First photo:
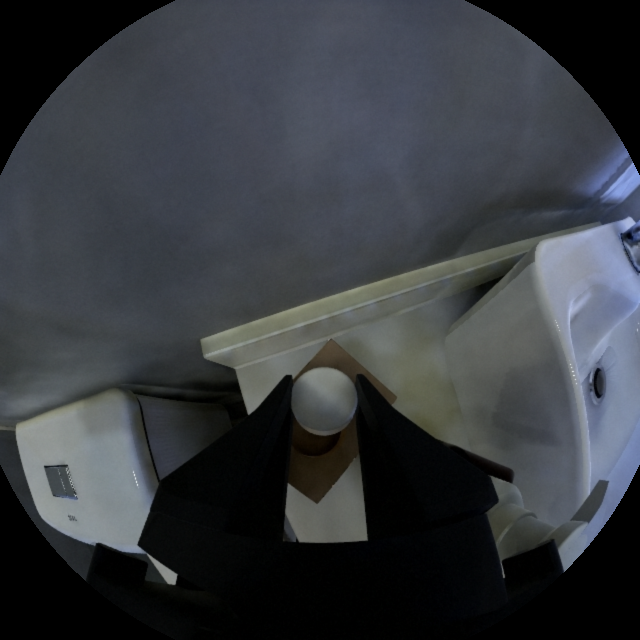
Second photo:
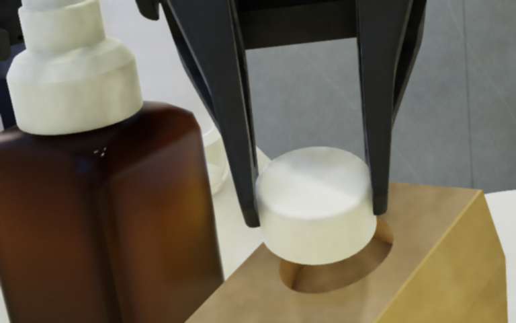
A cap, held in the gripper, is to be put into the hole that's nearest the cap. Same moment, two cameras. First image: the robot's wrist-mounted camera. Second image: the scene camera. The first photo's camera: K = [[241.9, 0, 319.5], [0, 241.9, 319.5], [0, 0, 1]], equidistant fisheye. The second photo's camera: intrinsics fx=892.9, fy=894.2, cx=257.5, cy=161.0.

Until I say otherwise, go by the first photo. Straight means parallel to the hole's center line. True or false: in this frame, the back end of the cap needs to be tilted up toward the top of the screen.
False
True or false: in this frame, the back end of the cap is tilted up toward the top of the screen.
True
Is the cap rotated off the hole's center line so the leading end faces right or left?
right
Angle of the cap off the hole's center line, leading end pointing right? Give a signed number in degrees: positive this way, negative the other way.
15
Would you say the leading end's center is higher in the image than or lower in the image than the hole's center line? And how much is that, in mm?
higher, 11 mm
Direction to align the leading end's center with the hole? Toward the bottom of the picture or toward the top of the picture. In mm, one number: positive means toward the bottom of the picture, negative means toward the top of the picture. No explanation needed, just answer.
11
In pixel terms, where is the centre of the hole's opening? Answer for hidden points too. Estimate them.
[317, 428]
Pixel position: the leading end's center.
[324, 405]
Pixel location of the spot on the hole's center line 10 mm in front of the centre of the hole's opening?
[321, 428]
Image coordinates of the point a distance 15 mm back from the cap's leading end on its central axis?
[323, 397]
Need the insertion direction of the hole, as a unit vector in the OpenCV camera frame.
[-0.25, 0.42, 0.87]
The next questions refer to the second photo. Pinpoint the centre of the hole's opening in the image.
[335, 252]
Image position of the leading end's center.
[318, 224]
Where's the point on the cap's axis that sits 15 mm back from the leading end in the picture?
[313, 179]
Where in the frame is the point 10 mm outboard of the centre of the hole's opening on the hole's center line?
[322, 224]
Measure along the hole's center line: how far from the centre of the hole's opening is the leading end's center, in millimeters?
18 mm
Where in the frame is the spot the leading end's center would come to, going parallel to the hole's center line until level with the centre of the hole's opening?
[340, 275]
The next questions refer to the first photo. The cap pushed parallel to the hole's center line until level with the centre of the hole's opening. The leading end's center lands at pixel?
[315, 408]
